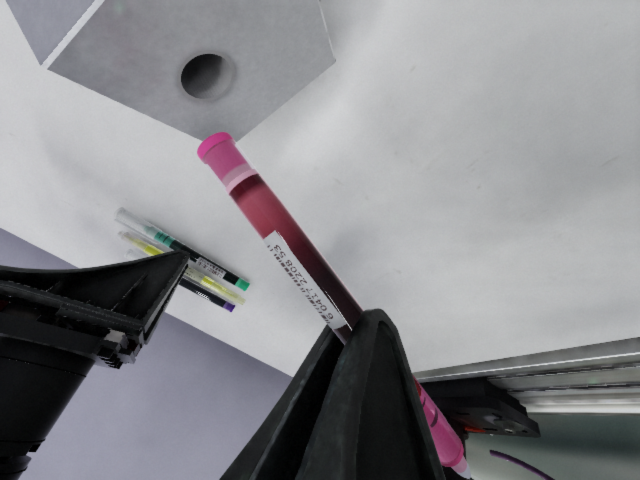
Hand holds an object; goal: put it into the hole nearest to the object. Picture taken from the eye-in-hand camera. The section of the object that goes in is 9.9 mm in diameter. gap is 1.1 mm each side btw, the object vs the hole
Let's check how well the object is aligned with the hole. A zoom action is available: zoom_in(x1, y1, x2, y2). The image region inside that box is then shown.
zoom_in(90, 10, 380, 300)
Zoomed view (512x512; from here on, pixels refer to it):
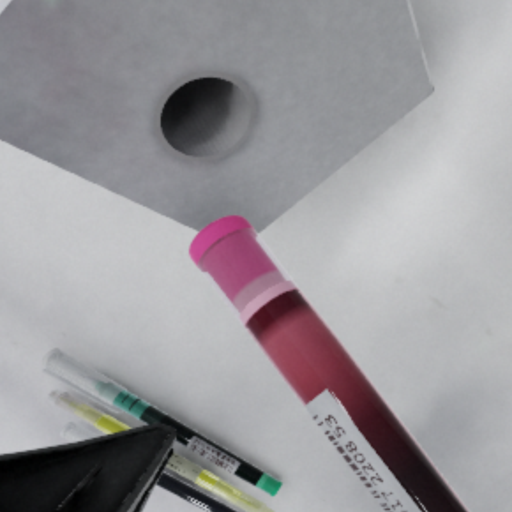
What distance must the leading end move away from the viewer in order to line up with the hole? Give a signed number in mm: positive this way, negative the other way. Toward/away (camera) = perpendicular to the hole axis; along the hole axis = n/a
-6.0
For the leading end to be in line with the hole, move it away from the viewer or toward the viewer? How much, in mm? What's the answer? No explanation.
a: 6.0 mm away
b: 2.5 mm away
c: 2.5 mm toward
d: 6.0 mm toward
d
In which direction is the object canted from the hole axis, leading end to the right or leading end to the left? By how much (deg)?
left, 7 degrees
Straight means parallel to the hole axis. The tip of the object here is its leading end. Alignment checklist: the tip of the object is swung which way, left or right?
left
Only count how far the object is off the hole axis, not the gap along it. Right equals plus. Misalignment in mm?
-6.9 mm
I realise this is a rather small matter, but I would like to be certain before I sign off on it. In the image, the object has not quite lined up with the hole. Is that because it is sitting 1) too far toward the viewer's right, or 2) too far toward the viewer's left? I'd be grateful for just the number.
2
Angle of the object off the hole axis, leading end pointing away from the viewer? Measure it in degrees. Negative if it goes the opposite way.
-9
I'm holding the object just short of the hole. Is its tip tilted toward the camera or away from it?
Toward the camera.
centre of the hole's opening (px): (207, 120)
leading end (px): (216, 235)
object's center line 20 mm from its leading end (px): (303, 348)
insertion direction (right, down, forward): [-0.51, -0.86, 0.07]
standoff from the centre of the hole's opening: 11.1 mm
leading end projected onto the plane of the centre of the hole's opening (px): (180, 172)
